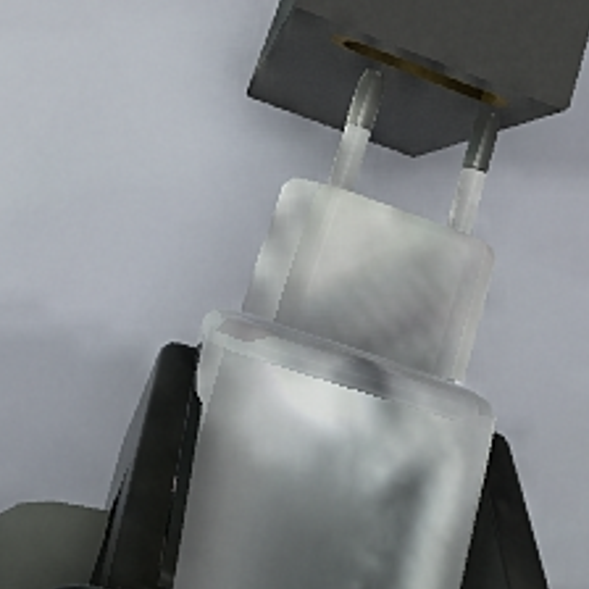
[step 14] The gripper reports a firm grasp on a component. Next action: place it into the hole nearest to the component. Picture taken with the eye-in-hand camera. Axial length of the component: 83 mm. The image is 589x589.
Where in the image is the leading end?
(433, 91)

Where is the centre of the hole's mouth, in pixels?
(420, 71)

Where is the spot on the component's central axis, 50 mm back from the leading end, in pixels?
(331, 434)

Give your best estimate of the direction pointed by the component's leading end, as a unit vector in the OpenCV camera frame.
[0.30, -0.93, 0.23]

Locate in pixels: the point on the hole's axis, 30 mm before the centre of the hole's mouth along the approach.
(354, 277)

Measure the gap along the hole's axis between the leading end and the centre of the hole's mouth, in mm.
0.5 mm

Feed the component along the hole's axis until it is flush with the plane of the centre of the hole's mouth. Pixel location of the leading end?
(434, 88)

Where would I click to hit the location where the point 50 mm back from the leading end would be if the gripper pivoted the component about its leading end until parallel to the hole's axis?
(326, 431)

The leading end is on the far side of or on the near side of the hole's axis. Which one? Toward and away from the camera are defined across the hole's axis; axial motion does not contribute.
far side

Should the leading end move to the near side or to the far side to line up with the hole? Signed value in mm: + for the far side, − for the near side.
-6.2

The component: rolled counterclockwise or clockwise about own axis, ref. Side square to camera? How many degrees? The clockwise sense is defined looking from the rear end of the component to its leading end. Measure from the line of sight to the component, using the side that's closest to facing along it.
clockwise, 13.1 degrees

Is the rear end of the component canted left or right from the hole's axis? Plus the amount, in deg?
right, 0.9 degrees

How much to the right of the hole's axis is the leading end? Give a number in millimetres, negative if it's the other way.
2.6

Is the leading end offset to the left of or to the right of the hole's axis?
right

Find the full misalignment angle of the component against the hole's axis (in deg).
1.2 degrees
